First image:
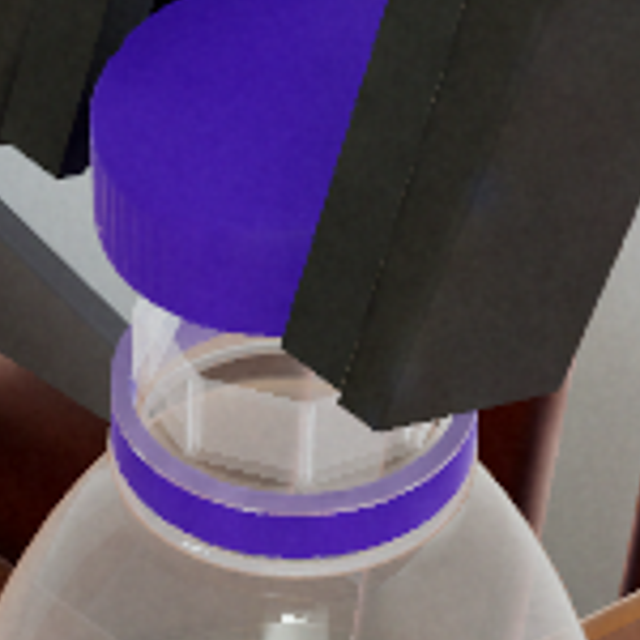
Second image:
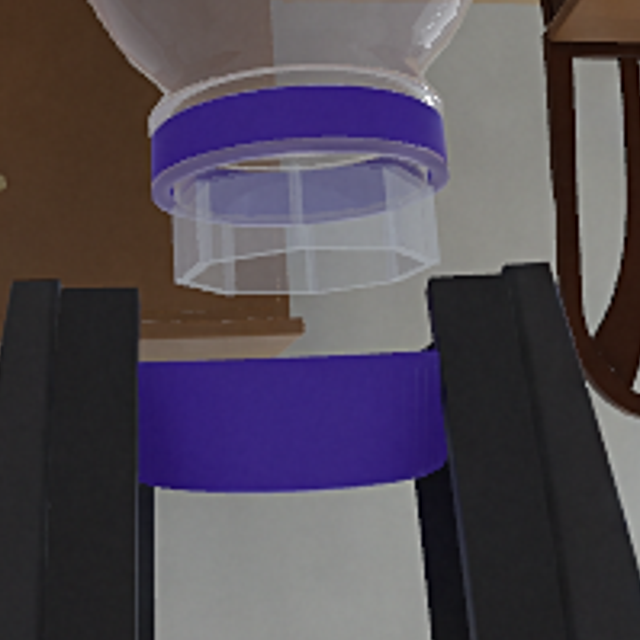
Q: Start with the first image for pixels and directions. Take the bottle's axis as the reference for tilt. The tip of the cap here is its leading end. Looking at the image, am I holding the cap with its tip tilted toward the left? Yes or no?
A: No

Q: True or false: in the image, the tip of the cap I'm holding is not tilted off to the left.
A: True

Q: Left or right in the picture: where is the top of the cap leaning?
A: Left

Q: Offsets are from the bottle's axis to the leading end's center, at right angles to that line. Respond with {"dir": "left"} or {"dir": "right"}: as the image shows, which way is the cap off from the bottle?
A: {"dir": "left"}

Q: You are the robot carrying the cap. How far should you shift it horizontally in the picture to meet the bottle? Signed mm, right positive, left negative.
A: +1 mm

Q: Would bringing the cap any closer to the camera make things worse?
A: No

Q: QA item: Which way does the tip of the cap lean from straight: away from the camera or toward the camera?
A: The tip leans 3° away from the camera.
